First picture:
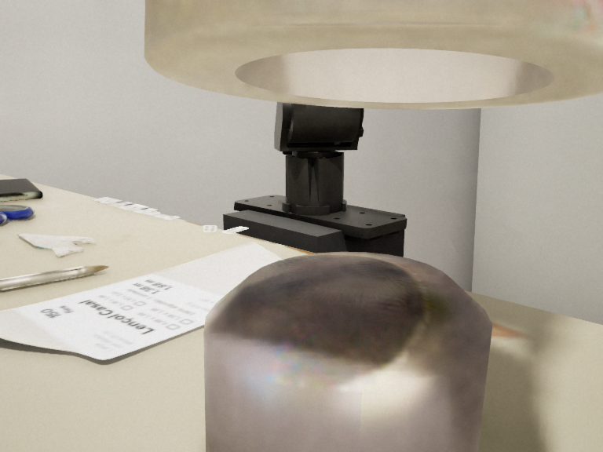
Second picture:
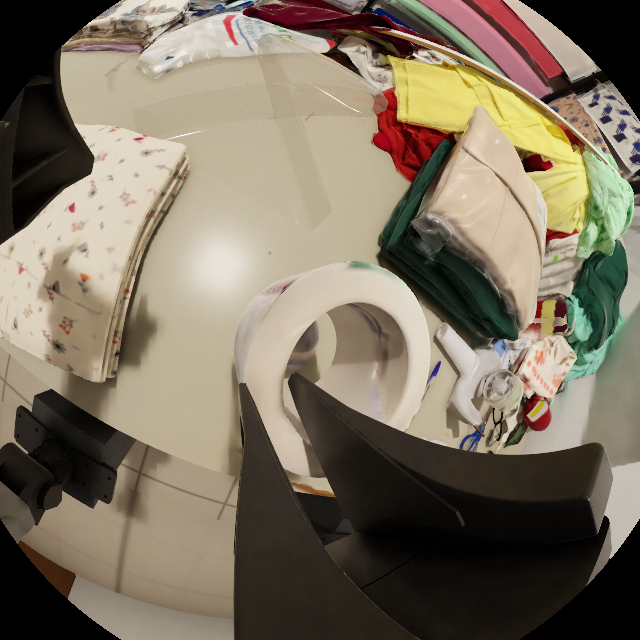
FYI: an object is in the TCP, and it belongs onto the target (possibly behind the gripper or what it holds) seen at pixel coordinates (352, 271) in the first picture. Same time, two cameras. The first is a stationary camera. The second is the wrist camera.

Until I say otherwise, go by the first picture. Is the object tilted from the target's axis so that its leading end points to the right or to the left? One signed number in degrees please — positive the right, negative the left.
-1
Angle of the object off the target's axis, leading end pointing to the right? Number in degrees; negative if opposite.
-1
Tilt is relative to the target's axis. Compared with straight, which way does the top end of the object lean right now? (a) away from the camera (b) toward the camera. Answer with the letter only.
a
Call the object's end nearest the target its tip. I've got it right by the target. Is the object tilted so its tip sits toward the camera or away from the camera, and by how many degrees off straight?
Tip toward the camera, 7°
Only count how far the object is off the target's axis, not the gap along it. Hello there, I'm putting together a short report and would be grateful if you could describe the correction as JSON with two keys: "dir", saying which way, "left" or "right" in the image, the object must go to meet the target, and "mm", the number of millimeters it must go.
{"dir": "left", "mm": 8}
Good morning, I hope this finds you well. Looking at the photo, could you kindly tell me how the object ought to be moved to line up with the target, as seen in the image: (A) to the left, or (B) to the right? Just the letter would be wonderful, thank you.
A
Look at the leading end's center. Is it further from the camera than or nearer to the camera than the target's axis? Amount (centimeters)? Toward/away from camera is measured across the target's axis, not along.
further, 0.7 cm
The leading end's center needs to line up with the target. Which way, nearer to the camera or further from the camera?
nearer
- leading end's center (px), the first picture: [390, 83]
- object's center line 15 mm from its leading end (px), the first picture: [393, 20]
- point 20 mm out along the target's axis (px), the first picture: [354, 193]
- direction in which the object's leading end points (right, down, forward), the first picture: [-0.03, 0.99, 0.10]
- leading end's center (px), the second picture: [298, 346]
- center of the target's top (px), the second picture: [291, 336]
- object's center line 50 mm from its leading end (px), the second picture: [320, 359]
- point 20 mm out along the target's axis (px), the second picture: [296, 336]
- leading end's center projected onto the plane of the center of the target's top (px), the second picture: [284, 343]
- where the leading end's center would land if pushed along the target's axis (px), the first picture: [383, 264]
